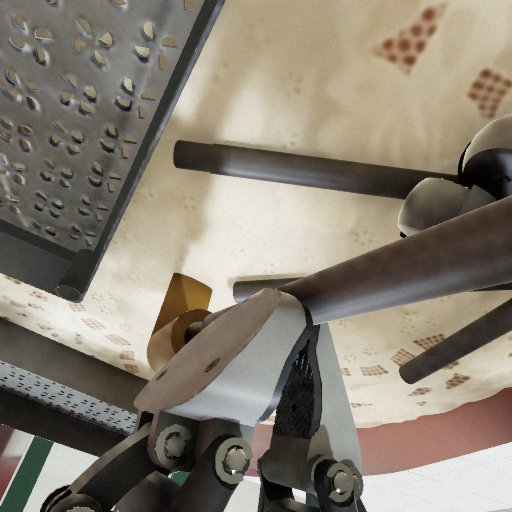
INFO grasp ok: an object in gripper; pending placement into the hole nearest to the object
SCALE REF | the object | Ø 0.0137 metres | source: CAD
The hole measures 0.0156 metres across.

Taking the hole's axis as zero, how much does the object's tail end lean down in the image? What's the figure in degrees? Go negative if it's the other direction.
4
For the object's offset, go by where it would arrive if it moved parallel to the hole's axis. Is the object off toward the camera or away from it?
toward
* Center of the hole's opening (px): (200, 338)
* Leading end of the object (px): (216, 329)
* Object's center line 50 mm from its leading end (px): (276, 311)
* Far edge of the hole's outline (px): (214, 331)
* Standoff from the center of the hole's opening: 24.5 mm
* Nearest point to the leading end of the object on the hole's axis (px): (219, 328)
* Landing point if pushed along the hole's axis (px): (197, 338)
